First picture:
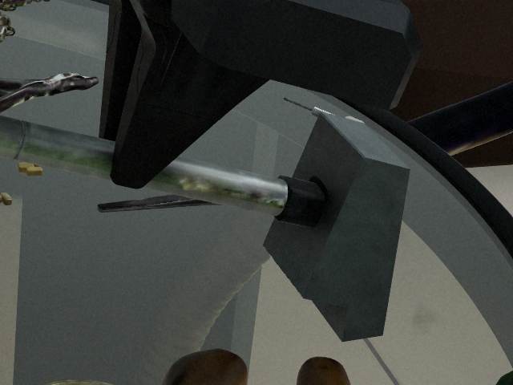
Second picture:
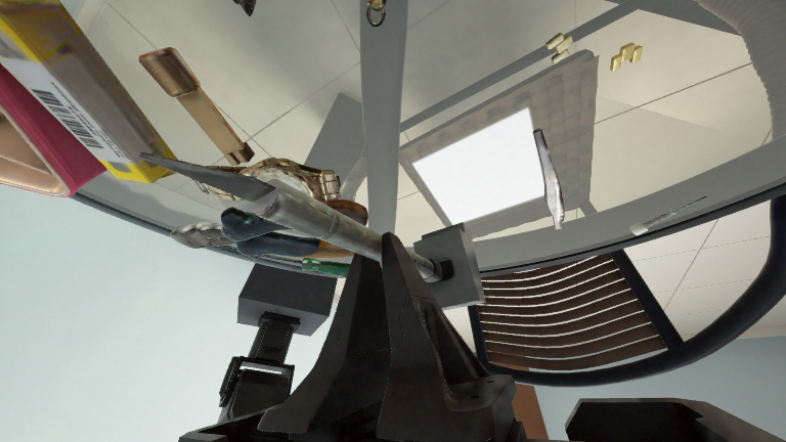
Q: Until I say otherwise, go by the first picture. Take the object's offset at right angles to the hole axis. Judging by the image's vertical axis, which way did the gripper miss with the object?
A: Down

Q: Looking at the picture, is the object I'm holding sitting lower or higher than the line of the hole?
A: lower

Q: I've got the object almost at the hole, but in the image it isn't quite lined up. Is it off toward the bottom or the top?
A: bottom

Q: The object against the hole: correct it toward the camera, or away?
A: away

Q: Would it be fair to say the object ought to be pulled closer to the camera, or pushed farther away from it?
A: pushed
